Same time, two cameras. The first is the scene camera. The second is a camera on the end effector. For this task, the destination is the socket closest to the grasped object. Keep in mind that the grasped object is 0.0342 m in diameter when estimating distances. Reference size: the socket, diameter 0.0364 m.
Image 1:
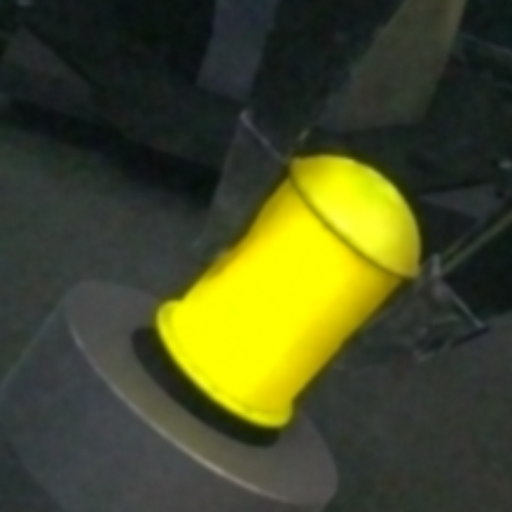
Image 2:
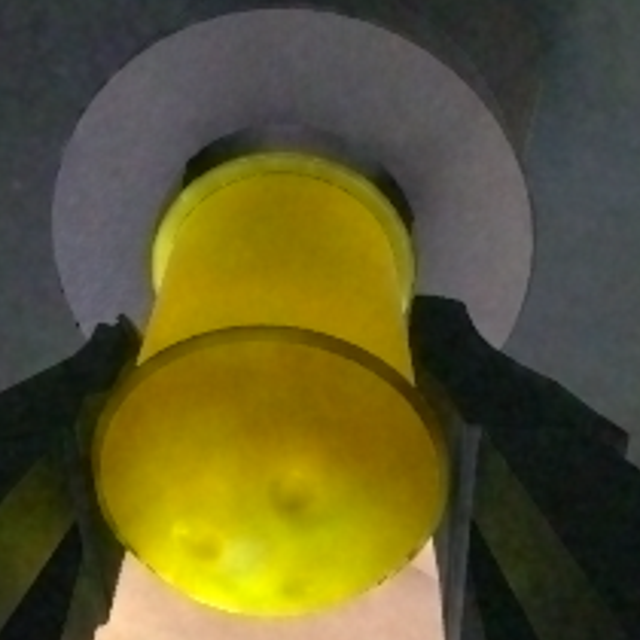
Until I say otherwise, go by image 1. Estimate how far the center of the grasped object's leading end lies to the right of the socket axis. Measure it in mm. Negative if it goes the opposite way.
+0.2

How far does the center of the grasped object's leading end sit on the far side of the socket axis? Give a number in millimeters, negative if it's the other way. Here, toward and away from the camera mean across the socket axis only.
-0.3

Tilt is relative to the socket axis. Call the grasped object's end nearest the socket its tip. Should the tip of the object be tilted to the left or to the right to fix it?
The tip should be tilted to the right.

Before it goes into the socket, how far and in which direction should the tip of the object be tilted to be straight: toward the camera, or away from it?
3.9° toward the camera

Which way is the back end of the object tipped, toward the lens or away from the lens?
Toward the lens
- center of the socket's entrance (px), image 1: (206, 385)
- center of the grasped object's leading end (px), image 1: (222, 365)
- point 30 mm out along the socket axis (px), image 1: (294, 270)
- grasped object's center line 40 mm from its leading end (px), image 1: (351, 220)
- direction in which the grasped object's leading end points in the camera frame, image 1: [-0.64, 0.72, 0.26]
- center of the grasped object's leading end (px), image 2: (281, 271)
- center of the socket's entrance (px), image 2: (284, 252)
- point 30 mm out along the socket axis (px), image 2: (256, 362)
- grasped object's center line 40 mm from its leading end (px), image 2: (268, 473)
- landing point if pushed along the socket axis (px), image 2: (285, 254)
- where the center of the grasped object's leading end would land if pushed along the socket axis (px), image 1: (206, 386)
